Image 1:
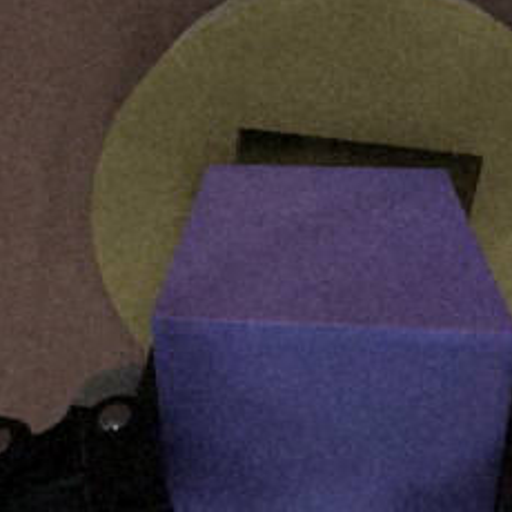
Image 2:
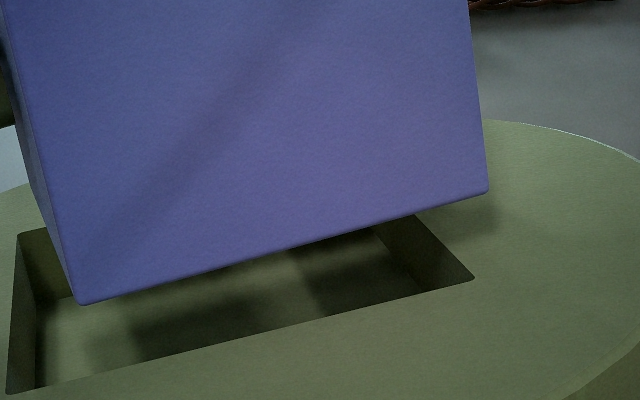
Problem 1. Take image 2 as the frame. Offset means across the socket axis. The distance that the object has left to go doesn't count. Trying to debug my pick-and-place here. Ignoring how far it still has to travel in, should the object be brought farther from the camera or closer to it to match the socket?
Closer
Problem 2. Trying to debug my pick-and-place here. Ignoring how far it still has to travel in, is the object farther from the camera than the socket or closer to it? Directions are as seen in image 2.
Farther
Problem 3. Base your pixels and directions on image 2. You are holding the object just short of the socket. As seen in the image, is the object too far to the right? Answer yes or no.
Yes
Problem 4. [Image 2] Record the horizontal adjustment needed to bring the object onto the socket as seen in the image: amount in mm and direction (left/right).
5.4 mm left
